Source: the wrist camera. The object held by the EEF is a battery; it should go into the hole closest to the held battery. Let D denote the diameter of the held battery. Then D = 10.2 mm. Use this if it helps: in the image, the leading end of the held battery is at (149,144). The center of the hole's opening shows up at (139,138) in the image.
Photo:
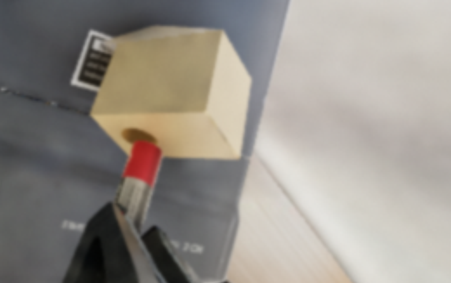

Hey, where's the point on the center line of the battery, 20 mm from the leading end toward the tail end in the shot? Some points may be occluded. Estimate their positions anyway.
(130,204)
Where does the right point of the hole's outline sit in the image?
(158,144)
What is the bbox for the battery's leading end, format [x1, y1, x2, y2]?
[135, 136, 163, 152]
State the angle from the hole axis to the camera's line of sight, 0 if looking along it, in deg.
65°
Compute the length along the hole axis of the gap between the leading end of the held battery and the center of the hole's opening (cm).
0.06 cm
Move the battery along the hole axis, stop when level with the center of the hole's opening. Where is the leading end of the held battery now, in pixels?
(149,142)
